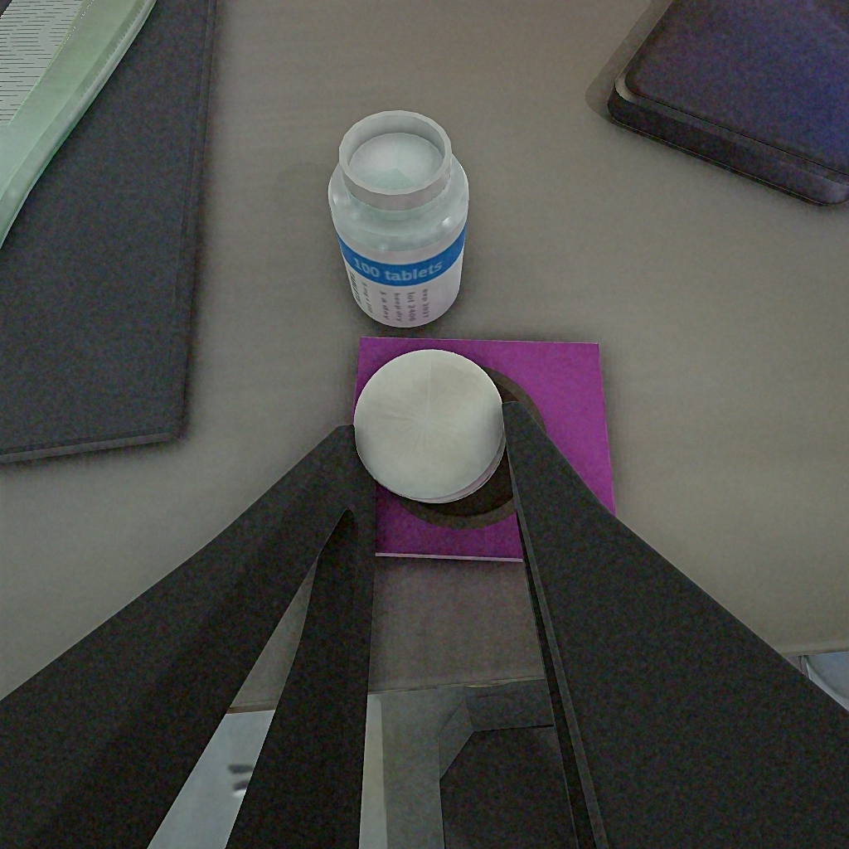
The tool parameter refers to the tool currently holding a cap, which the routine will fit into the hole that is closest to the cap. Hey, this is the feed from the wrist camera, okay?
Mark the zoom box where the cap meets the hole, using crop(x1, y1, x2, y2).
crop(290, 310, 600, 620)
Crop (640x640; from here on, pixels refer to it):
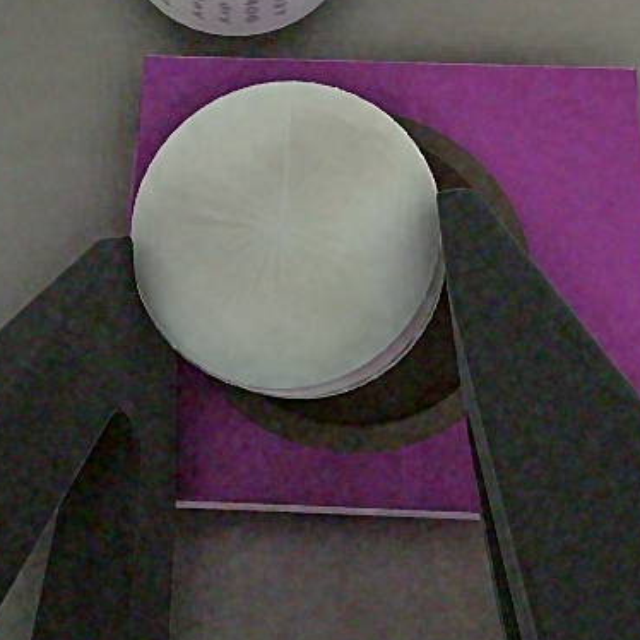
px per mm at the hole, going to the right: 10.1
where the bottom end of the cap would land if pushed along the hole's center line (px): [300, 263]
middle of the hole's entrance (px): [351, 270]
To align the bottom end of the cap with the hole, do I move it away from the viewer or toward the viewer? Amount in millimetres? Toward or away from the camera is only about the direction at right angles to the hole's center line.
0.1 mm toward
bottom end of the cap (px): [300, 254]
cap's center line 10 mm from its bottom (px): [284, 234]
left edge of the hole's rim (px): [198, 252]
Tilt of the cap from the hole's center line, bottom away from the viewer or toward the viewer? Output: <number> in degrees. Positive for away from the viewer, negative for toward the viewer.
+9
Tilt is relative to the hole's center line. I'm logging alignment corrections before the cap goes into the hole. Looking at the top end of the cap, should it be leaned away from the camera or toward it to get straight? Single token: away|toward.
away
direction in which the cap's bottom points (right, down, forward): [0.17, 0.19, 0.97]
